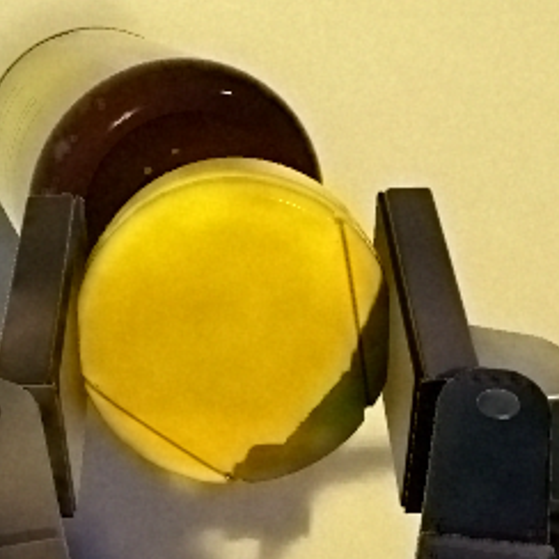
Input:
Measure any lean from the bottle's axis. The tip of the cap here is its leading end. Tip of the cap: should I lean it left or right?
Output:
Left.
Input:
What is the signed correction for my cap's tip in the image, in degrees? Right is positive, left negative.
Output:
-17°
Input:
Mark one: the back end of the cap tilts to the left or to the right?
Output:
left
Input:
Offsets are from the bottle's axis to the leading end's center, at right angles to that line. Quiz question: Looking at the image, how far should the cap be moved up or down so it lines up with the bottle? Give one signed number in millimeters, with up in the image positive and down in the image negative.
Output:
+4.4 mm
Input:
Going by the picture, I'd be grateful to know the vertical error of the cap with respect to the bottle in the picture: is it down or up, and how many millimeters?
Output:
Down, 4.4 mm
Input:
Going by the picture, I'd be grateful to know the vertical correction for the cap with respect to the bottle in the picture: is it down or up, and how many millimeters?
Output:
Up, 4.4 mm
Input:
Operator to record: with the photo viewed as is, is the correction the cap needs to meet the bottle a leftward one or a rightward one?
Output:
Rightward
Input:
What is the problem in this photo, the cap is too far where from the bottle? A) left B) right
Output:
A
